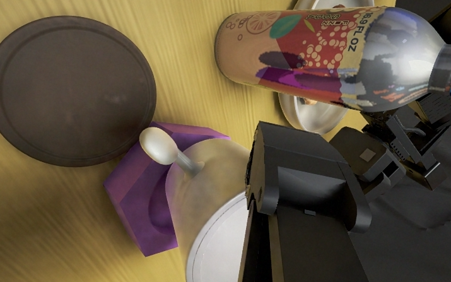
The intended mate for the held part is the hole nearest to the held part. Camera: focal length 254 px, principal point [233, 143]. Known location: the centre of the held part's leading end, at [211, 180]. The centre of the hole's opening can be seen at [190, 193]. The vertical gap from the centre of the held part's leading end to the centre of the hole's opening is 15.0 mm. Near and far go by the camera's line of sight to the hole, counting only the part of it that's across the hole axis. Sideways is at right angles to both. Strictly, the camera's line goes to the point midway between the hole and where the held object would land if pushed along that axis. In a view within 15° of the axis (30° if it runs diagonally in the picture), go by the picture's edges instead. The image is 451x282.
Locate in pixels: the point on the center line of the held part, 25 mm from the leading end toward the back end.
[221, 194]
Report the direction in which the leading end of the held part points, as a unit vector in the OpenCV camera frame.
[-0.39, -0.32, 0.87]
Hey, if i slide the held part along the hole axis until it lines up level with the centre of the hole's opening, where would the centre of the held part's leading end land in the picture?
[200, 173]
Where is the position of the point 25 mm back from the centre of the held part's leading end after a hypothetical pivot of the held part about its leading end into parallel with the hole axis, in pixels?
[231, 193]
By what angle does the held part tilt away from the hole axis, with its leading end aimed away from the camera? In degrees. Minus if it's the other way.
18
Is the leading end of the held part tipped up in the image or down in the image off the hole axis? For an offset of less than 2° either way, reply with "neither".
up
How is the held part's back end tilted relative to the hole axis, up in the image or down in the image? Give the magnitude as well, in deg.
13° down
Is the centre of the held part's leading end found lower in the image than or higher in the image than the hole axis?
higher
